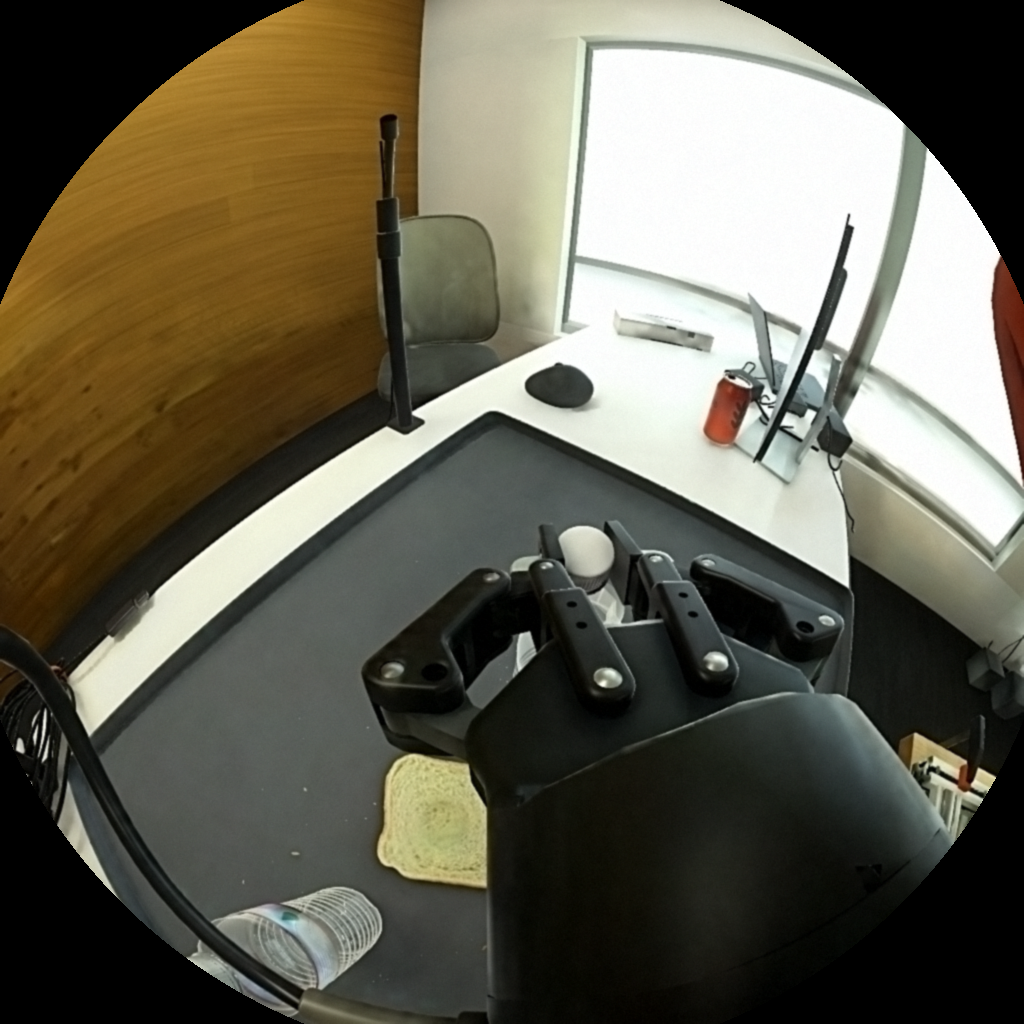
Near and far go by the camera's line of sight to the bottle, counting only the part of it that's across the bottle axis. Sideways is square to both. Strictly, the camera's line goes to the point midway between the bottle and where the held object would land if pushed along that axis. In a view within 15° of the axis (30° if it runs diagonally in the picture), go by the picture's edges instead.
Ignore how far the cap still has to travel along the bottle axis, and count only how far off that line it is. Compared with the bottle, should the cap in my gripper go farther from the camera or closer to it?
It should go closer to the camera.
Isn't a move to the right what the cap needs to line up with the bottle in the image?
Yes
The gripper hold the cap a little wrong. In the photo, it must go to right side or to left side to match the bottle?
Right side
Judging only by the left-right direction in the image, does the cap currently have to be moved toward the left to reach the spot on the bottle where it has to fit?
No
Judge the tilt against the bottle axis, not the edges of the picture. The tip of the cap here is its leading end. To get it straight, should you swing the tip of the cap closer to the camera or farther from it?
closer
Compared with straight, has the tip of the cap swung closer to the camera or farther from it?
farther
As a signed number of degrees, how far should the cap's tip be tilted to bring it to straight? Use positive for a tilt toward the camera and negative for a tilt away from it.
+8°
